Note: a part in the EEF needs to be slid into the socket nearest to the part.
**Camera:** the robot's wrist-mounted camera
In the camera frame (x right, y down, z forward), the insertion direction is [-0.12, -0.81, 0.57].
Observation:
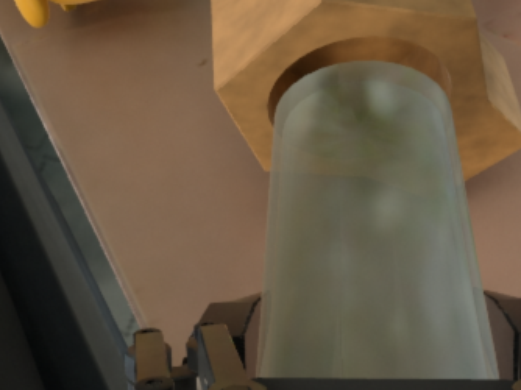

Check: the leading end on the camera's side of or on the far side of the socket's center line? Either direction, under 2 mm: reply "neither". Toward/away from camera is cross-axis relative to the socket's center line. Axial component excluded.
neither

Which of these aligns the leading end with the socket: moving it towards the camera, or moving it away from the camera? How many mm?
0 mm

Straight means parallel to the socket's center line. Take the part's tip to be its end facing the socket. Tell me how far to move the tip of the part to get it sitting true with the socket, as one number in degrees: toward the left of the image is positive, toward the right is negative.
5.6°

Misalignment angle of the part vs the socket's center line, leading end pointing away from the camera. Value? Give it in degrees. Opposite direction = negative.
0.9
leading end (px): [362, 121]
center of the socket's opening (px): [360, 103]
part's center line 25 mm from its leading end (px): [365, 182]
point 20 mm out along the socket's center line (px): [368, 149]
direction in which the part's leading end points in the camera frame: [-0.02, -0.82, 0.57]
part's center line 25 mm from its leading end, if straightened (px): [373, 182]
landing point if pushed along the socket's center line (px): [359, 104]
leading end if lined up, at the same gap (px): [363, 120]
